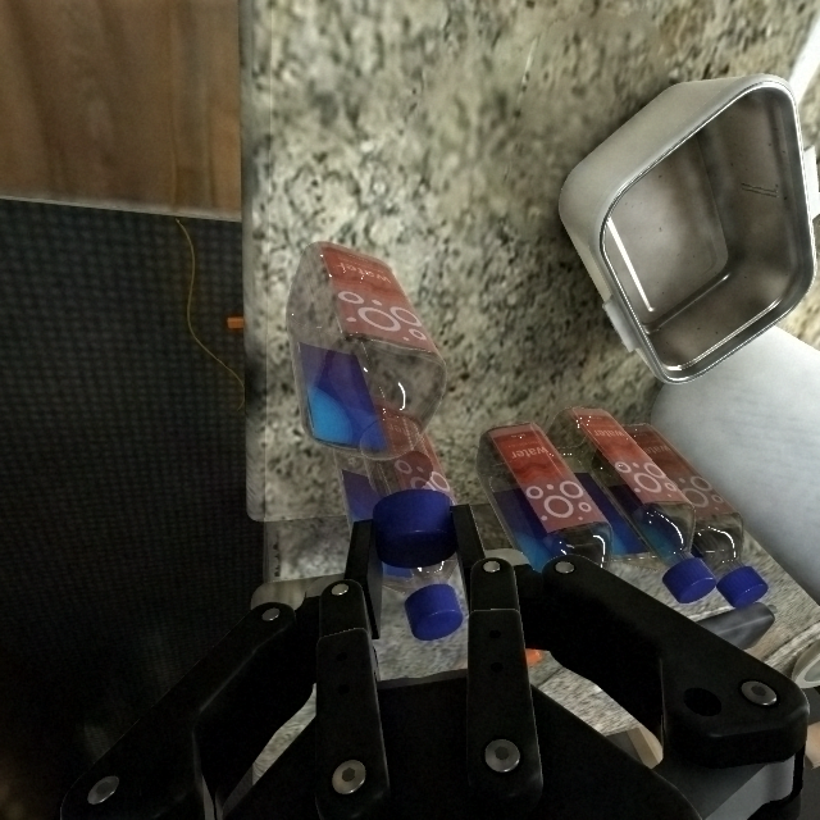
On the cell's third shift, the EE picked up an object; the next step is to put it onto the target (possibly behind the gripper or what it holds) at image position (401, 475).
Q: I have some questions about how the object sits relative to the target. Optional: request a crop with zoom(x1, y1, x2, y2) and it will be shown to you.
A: zoom(300, 400, 480, 580)
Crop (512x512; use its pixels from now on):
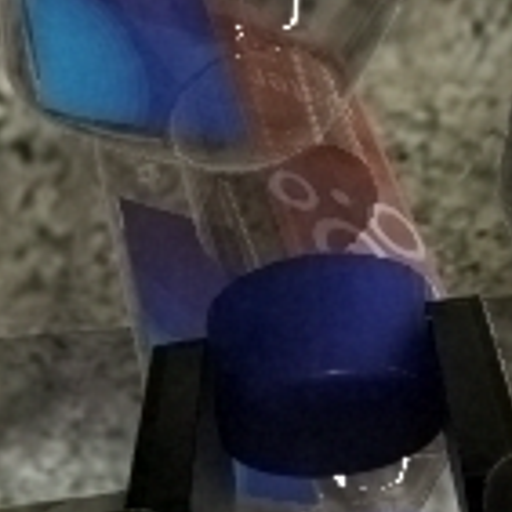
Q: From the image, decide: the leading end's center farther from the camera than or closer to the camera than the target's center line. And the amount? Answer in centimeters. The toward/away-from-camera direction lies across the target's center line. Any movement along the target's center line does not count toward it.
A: 0.5 cm farther
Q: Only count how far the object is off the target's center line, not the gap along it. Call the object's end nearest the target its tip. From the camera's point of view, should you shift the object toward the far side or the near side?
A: The near side
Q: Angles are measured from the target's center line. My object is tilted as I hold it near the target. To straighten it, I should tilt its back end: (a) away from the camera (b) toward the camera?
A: b
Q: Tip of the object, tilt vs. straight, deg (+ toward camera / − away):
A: 7.7°
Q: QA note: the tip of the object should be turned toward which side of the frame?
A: Left
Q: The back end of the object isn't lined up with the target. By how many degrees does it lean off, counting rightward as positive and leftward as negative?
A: -11.3°
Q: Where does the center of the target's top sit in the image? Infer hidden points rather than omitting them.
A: [289, 213]
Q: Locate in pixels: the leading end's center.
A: [321, 315]
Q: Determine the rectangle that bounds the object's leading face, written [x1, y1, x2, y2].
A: [206, 251, 436, 371]
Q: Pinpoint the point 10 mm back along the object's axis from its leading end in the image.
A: [329, 383]
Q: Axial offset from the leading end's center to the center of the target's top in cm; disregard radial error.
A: 1.4 cm
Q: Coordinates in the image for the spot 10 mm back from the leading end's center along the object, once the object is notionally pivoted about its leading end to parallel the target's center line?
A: [342, 374]
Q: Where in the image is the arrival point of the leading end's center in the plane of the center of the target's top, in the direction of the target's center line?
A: [295, 239]
